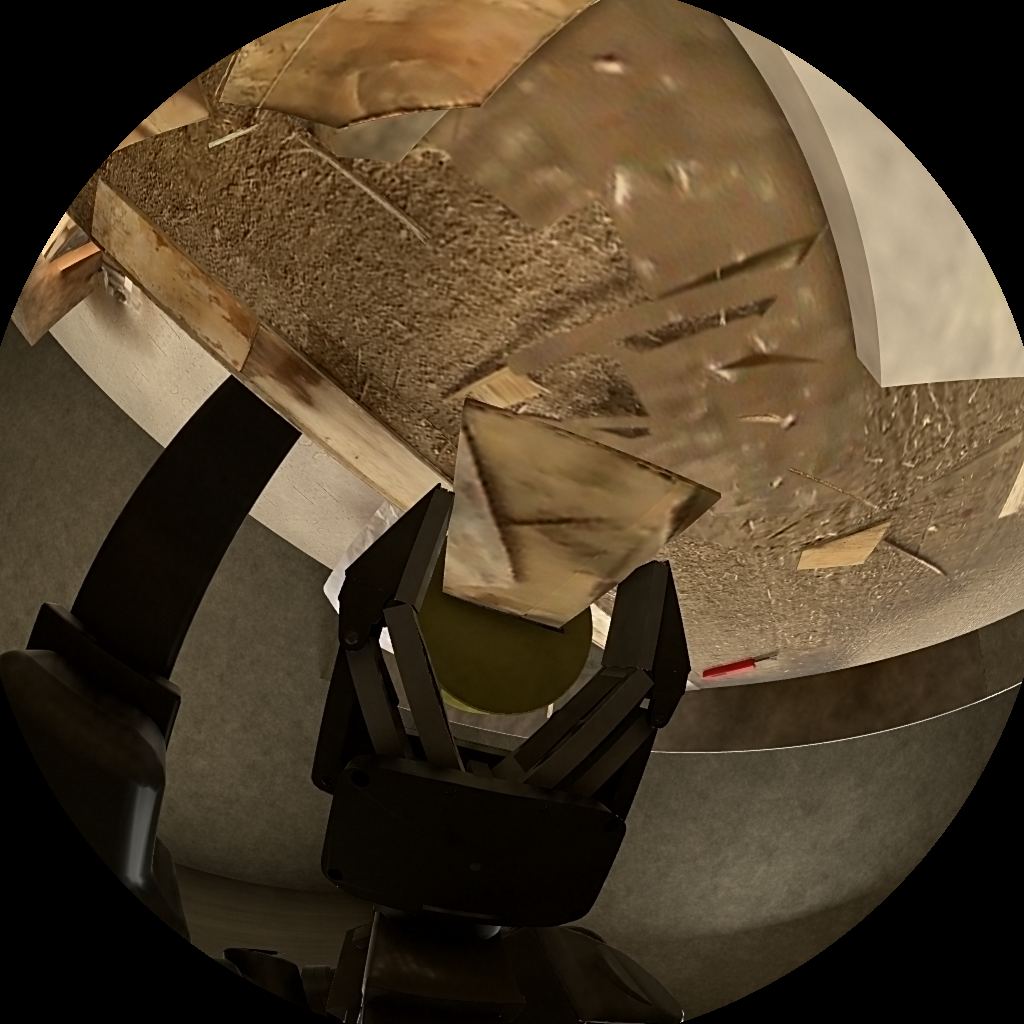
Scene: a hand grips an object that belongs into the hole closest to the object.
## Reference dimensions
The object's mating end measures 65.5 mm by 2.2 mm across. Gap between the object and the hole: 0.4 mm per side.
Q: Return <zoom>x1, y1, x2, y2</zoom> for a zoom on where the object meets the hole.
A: <zoom>310, 310, 770, 770</zoom>
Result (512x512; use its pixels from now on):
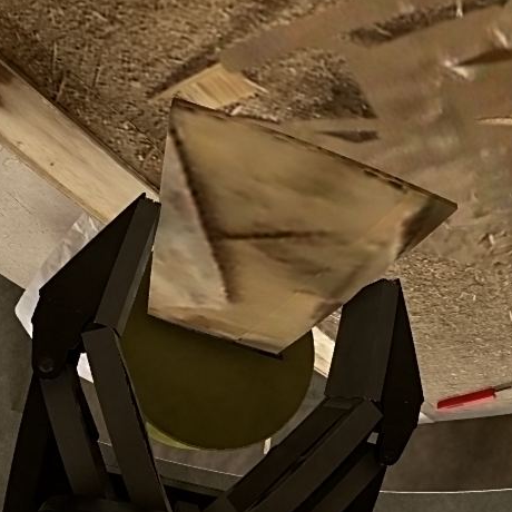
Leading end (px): (214, 333)
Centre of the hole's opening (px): (222, 338)
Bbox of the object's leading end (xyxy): [147, 310, 277, 353]
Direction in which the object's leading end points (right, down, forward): [-0.28, 0.60, 0.75]
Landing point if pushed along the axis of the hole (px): (207, 337)
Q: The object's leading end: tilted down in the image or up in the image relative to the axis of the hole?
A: Down
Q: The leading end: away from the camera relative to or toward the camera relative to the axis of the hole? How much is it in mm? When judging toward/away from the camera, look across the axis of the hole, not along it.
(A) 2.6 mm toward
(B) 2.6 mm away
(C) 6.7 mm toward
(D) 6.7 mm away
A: C
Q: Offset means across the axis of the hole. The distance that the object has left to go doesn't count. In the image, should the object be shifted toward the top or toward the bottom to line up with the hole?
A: Toward the bottom
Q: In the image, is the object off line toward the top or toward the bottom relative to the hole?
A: Toward the top
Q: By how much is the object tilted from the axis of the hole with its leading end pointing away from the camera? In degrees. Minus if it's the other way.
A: +2
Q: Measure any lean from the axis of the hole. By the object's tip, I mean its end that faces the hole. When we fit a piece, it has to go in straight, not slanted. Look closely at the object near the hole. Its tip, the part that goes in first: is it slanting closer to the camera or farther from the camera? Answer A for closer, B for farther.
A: B
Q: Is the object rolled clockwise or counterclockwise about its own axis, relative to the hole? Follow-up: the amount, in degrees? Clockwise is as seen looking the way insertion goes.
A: Clockwise, 2 degrees
